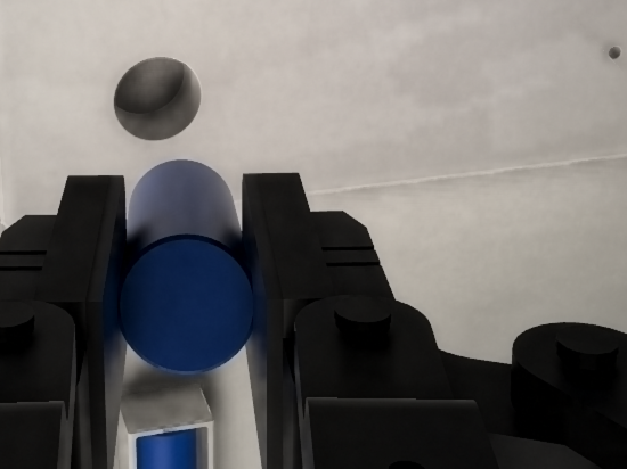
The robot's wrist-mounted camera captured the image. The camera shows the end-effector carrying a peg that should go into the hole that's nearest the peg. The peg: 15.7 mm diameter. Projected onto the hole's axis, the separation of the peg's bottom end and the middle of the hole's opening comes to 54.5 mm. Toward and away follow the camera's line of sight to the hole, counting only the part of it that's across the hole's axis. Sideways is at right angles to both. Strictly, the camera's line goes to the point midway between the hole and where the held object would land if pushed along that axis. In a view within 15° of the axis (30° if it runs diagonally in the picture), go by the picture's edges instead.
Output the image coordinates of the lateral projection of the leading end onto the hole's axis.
[236, 229]
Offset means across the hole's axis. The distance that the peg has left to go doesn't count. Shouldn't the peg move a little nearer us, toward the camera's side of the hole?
No
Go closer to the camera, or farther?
Farther.
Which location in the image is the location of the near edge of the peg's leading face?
[156, 164]
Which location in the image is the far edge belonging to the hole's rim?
[177, 134]
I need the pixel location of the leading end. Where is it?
[181, 211]
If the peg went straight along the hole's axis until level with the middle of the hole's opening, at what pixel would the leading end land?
[113, 83]
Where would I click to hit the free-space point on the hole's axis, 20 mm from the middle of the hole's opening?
[182, 140]
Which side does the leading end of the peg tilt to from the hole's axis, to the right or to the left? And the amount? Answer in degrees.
Right, 5°
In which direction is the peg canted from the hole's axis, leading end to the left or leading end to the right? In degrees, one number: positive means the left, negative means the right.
-5
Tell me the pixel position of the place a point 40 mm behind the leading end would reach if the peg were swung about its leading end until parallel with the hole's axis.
[259, 360]
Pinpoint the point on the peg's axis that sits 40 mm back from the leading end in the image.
[185, 283]
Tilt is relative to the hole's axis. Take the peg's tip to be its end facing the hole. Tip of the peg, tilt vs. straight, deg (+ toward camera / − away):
-19°
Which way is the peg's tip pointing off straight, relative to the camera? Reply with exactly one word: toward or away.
away
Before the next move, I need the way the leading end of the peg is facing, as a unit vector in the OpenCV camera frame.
[0.00, -0.04, 1.00]
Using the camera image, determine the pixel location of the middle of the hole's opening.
[158, 99]
